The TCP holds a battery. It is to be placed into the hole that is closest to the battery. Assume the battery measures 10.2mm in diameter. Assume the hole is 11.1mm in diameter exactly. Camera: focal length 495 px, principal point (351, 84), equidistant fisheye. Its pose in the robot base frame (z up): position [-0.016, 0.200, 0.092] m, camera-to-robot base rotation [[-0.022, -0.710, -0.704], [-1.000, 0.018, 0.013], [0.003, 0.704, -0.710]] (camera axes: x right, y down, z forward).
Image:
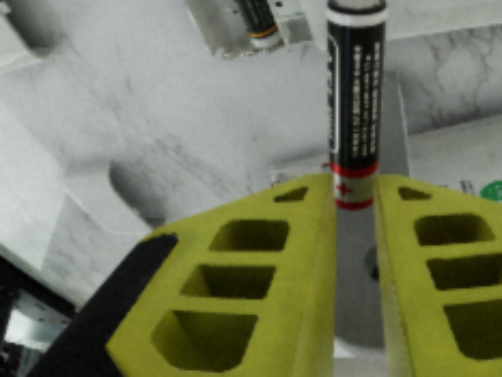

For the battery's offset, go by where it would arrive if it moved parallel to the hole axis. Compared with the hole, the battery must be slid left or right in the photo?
Right
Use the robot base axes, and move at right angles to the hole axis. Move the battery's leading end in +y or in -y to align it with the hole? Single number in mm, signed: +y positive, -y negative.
-2.3
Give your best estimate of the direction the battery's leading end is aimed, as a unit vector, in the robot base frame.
[-0.97, 0.03, 0.26]
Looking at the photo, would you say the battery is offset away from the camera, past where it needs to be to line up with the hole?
Yes
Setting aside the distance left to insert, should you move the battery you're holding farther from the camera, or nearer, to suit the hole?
Nearer
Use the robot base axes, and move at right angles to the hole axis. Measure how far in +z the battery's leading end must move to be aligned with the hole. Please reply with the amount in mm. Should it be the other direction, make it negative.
2.6
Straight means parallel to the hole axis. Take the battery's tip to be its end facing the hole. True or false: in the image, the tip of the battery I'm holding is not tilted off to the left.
False
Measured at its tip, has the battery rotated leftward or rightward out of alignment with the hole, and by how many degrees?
Leftward, 16°
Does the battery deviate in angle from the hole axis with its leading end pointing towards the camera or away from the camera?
towards
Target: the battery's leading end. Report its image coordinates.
(353, 199)
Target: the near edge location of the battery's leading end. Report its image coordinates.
(360, 214)
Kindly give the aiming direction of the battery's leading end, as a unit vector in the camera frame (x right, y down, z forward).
[-0.01, 0.87, 0.50]
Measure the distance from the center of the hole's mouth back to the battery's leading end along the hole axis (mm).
28.2 mm
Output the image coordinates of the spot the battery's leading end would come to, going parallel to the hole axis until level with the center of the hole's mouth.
(375, 254)
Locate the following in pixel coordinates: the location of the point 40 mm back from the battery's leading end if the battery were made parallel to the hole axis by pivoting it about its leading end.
(299, 63)
